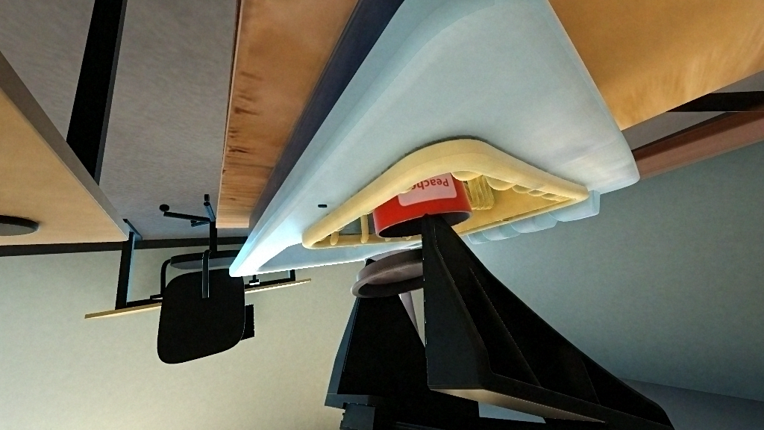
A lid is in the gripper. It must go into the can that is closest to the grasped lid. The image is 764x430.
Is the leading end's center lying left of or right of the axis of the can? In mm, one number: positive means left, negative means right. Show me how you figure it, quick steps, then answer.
Leading end at (404, 267), can at (423, 226)
Gap along the axis ≈ 23.6 mm
Pushed straight in, it lands at (396, 229)
Its miss has a component of 26.9 px left
Scale that way ≈ 1.58 px/mm
Offset = 26.9 / 1.58 = 17.0 mm
=> 17.0
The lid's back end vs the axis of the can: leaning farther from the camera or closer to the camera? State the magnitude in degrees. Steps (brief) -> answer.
If it were straight, the lid would be seen about 89° from end-on
It's seen about 75° from end-on
Its back end leans 89 - 75 = 14° closer to the camera, so its leading end points farther from the camera
=> 14 deg closer
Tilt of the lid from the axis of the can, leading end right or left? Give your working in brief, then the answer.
Leading end at (404, 267)
10 mm back along its center line: (408, 284)
If it were straight, that would be at (407, 285)
The difference has a component of 1.3 px right
At about 1.71 px/mm, that's 1.3 / 1.71 = 0.8 mm
Its back end leans asin(0.8 / 10) = 5° that way, so its leading end points left
=> left
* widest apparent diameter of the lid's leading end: 97 px
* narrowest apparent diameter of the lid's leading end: 27 px
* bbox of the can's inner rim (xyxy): [378, 211, 469, 237]
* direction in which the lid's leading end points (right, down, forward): [-0.21, -0.85, 0.49]
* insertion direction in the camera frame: [-0.18, -0.95, 0.25]
